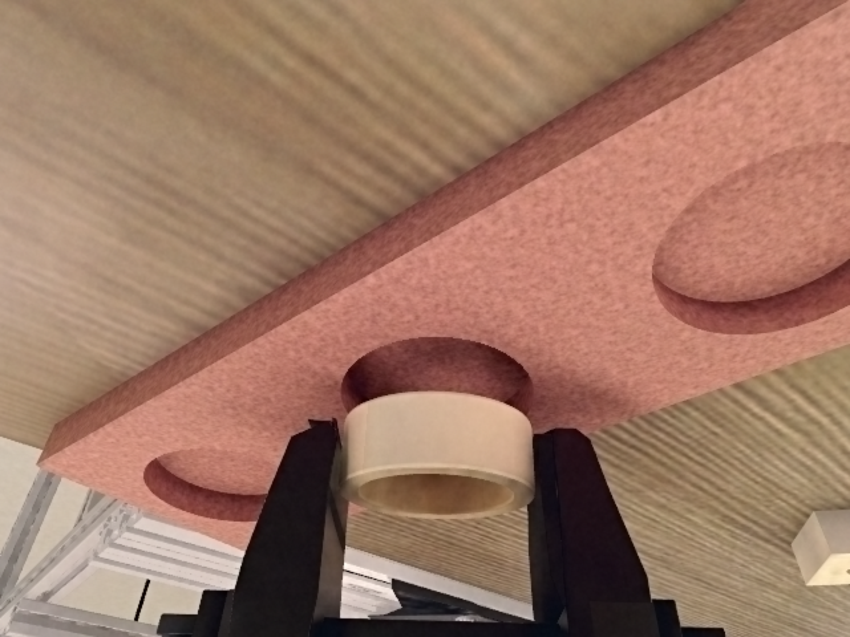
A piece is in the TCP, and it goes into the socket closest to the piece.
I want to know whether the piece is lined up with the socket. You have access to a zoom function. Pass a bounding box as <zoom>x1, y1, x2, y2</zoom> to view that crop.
<zoom>220, 180, 620, 580</zoom>
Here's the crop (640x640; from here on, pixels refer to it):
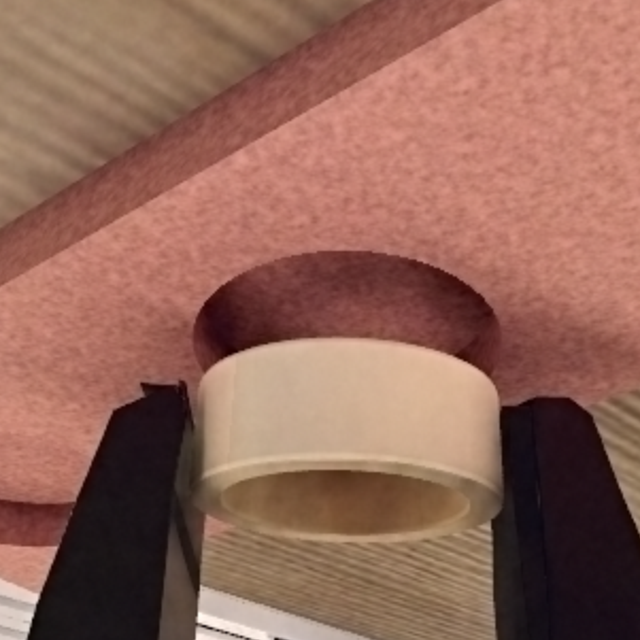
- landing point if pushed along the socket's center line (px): (348, 338)
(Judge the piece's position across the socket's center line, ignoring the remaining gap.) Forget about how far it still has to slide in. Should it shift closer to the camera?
No
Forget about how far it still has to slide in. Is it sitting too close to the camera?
Yes
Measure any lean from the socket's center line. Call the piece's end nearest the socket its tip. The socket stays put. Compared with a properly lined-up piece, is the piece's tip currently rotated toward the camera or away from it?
The tip is rotated 11° toward the camera.
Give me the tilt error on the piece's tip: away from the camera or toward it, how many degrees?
Toward the camera, 11°
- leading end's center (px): (348, 395)
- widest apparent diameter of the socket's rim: 310 px
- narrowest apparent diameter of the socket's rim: 178 px
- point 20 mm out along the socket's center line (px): (346, 476)
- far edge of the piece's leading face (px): (348, 442)
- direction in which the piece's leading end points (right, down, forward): [0.03, -0.86, 0.50]
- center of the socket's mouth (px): (347, 350)
